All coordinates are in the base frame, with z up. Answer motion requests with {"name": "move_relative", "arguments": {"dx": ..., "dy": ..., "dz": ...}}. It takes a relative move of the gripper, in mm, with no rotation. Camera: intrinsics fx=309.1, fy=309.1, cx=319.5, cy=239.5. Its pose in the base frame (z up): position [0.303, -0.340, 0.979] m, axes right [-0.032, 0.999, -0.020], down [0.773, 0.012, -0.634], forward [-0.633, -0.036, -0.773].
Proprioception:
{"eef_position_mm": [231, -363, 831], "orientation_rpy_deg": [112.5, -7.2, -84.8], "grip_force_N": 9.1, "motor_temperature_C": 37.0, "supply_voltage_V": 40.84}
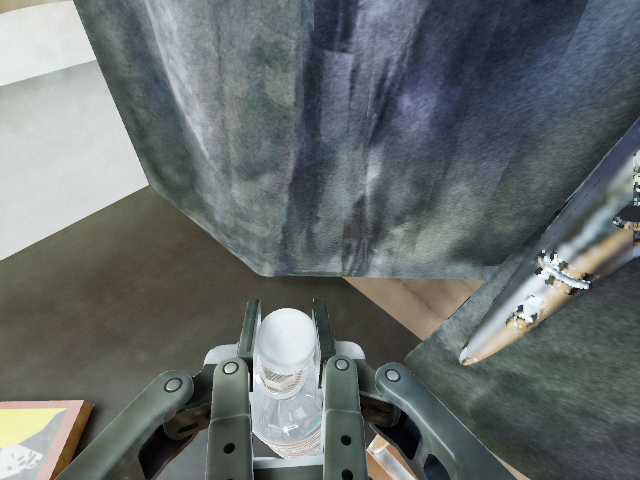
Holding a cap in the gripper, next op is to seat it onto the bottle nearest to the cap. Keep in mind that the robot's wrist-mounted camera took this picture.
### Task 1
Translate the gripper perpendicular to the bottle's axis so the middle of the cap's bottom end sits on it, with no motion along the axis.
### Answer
{"name": "move_relative", "arguments": {"dx": 0, "dy": -8, "dz": 0}}
